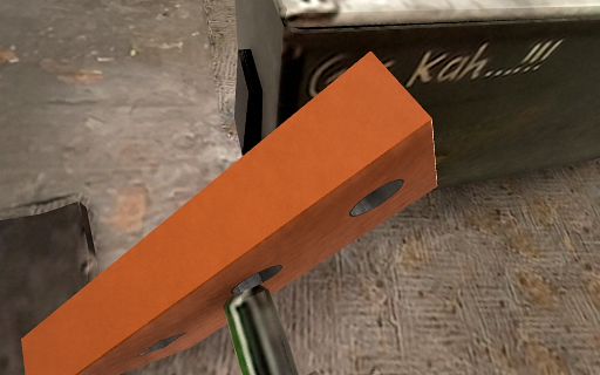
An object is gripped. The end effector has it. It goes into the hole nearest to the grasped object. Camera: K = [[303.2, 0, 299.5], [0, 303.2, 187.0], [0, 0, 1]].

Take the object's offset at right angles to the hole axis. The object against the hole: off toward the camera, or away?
toward the camera
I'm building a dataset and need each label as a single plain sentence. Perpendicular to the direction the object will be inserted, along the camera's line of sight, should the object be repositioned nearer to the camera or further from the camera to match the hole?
It should be repositioned further from the camera.
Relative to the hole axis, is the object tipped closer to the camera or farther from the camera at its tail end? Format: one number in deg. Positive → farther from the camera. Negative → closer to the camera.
11
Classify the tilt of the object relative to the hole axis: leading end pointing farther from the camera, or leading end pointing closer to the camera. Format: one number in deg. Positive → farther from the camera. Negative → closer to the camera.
-11
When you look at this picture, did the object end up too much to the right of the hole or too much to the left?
left
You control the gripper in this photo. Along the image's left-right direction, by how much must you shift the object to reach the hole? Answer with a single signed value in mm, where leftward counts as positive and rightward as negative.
-7.0 mm
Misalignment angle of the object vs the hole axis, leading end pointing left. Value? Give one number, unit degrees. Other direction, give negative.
-5
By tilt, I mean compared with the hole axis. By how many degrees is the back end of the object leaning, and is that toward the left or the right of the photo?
5°, toward the left.
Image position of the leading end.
(244, 290)
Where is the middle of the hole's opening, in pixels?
(257, 279)
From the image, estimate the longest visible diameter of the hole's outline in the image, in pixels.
54
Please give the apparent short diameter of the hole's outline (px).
11
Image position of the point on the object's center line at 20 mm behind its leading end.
(260, 339)
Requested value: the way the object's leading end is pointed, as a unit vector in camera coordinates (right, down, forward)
[-0.37, -0.90, 0.24]
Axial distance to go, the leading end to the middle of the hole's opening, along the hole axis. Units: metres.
0.0035 m
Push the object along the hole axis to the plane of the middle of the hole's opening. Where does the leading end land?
(240, 283)
